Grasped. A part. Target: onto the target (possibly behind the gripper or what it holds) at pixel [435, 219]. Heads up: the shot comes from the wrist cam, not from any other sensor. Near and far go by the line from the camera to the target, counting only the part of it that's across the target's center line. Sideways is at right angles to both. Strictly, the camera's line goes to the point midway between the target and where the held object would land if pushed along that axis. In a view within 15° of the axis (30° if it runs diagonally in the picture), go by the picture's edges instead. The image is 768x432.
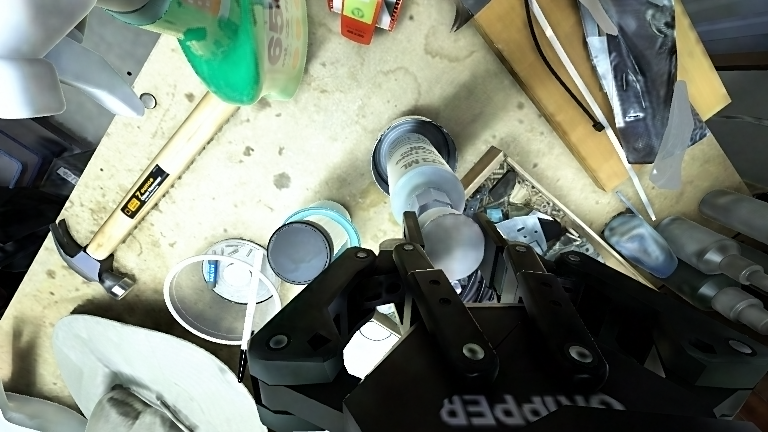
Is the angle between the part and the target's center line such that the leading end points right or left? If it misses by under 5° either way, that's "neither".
Left
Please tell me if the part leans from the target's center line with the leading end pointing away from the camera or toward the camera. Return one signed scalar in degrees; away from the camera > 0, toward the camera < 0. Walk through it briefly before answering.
If it were straight, the part would be seen about 29° from end-on
It's seen about 16° from end-on
Its back end leans 29 - 16 = 13° toward the camera, so its leading end points away from the camera
Answer: +13
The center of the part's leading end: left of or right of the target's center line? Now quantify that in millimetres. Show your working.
Leading end at (440,236), target at (435,219)
Gap along the axis ≈ 21.4 mm
Pushed straight on, it lands at (434,220)
Its miss has a component of 0.9 px left
Scale that way ≈ 1.67 px/mm
Offset = 0.9 / 1.67 = 0.5 mm
Answer: Left, 0.5 mm
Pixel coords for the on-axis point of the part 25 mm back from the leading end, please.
(451,247)
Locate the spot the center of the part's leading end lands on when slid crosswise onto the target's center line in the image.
(441,236)
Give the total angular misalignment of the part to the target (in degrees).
15°
